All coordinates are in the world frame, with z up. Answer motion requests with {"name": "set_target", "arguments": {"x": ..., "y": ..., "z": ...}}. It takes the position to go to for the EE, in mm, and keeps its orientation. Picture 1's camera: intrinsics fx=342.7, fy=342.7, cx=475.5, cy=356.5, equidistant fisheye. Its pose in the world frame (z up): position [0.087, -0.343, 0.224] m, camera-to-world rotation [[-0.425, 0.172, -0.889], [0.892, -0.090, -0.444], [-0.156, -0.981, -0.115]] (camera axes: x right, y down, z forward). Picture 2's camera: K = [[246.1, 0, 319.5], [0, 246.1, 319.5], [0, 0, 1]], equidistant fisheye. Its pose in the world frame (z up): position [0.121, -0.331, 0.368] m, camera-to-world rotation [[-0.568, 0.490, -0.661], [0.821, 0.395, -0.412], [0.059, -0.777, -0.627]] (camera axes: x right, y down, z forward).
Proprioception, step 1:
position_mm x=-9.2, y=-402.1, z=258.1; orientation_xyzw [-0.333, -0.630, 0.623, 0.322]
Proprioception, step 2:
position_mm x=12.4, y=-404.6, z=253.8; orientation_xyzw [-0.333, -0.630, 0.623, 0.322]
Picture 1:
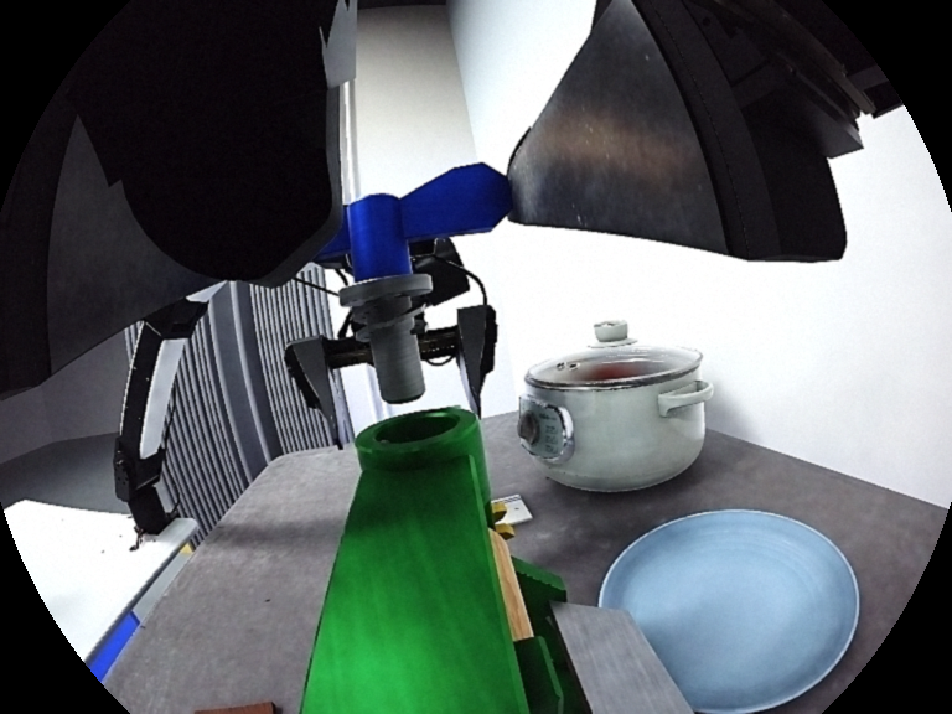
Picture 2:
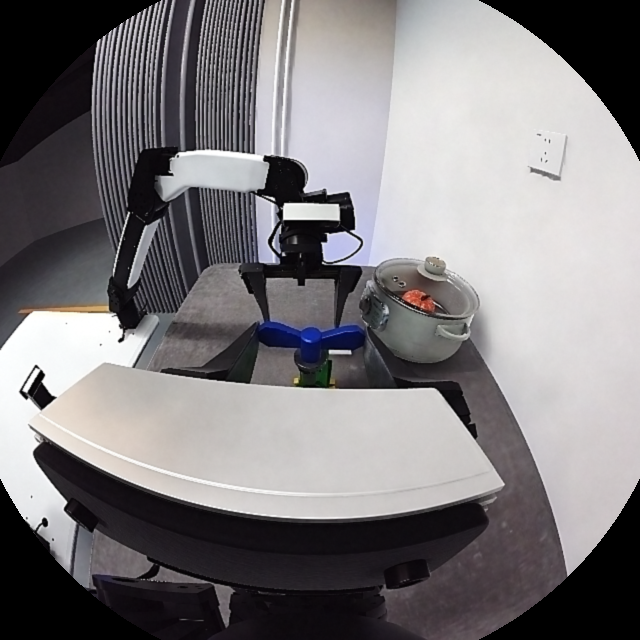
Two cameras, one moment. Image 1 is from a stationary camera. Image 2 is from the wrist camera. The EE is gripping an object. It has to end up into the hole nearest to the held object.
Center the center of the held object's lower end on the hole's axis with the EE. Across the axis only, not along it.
{"name": "set_target", "arguments": {"x": 19.8, "y": -397.0, "z": 253.8}}
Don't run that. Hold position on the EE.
{"name": "set_target", "arguments": {"x": 12.4, "y": -404.6, "z": 253.8}}
